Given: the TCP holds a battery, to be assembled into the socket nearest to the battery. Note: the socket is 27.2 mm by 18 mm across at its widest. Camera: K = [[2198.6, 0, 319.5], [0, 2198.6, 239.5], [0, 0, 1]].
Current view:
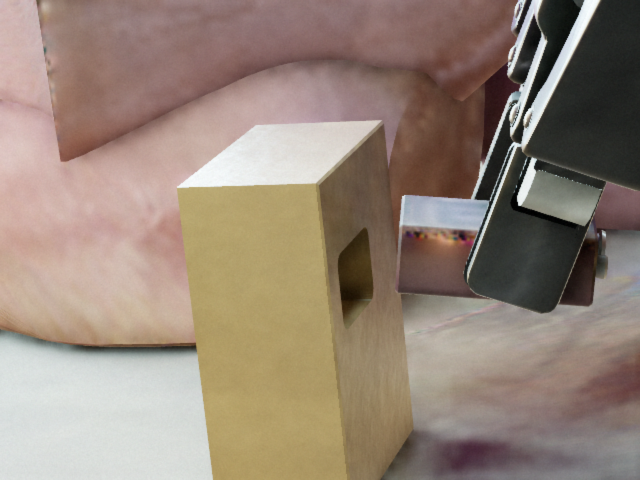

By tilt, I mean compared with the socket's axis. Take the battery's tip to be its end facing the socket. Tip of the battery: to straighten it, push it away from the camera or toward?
Away
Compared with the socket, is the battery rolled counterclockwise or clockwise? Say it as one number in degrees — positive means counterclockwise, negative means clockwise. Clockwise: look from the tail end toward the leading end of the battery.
3
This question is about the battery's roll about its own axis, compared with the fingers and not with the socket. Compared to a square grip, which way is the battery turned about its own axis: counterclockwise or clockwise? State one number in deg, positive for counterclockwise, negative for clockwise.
-4
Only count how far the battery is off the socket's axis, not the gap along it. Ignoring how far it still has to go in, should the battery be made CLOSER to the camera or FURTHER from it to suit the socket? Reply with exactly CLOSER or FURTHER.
CLOSER
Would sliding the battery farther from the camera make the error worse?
Yes
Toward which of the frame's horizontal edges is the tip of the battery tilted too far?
Toward the top edge
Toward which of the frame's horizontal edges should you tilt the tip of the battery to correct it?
Toward the bottom edge
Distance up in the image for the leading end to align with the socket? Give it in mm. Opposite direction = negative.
-7.8
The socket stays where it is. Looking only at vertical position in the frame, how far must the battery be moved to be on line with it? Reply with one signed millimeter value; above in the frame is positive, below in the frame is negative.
-7.8 mm
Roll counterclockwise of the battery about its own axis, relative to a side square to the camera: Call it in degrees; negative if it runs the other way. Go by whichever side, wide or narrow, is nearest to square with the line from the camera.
20
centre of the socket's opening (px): [356, 277]
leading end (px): [398, 243]
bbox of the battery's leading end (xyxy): [394, 191, 402, 297]
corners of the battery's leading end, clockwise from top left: [402, 191], [398, 257], [394, 297], [399, 227]
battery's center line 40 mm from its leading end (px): [571, 255]
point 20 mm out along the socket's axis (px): [440, 276]
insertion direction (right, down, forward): [-0.96, 0.02, 0.29]
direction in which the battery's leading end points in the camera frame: [-1.00, -0.07, 0.04]
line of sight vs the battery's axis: 90 deg
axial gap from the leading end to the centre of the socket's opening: 9.1 mm
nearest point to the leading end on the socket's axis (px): [394, 276]
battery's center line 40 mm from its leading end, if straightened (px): [568, 239]
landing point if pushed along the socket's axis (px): [360, 244]
